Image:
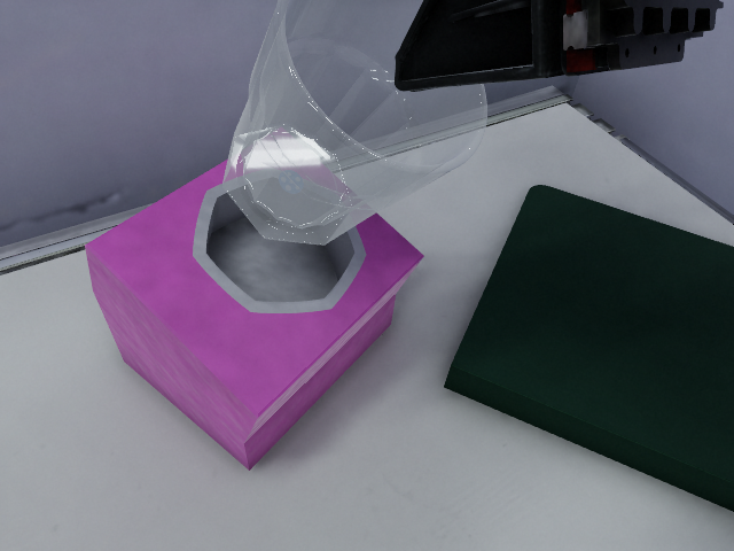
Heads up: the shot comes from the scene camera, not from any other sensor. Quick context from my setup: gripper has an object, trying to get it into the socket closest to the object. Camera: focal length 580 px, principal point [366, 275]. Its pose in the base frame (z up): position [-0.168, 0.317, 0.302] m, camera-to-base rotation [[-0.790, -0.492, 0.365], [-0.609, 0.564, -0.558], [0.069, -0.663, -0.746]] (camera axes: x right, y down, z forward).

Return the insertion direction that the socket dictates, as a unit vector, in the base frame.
[0.30, 0.00, -0.95]
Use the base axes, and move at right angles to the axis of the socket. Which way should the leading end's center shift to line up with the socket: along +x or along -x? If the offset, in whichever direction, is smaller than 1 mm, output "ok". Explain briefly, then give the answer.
Move right ≈ 4.5 mm, along [-0.83, -0.49, -0.27]
Move to the far side ≈ -10.5 mm, along [0.46, -0.87, 0.15]
x: 4.5 × -0.83 + -10.5 × 0.46 = -8.6 mm
So: -x
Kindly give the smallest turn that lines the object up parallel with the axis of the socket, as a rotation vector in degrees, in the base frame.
[-2, 14, -1]
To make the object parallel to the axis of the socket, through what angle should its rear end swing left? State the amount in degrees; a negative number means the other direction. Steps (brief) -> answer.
Leading end at [290, 183]
50 mm back along its center line: [338, 125]
If it were straight, that would be at [314, 105]
The difference has a component of 29.0 px right
At about 2.55 px/mm, that's 29.0 / 2.55 = 11.4 mm
Its rear end leans asin(11.4 / 50) = 13° that way, so its leading end points left
So: 13
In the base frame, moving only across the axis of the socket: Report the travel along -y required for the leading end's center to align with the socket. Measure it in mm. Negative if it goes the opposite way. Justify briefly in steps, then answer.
Move right ≈ 4.5 mm, along [-0.83, -0.49, -0.27]
Move to the far side ≈ -10.5 mm, along [0.46, -0.87, 0.15]
y: 4.5 × -0.49 + -10.5 × -0.87 = 6.9 mm
So: -6.9
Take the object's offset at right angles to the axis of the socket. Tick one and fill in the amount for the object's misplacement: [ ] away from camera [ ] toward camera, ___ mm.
Away from camera, 10.5 mm
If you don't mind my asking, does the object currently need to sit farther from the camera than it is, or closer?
closer
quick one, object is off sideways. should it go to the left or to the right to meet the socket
to the right
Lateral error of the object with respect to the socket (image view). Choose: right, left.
Left
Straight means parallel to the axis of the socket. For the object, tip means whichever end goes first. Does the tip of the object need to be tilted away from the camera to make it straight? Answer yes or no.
no
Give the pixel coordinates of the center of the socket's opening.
[281, 238]
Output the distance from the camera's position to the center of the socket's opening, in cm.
29.4 cm
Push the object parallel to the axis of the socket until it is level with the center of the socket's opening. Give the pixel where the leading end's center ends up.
[278, 219]
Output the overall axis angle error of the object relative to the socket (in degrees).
14
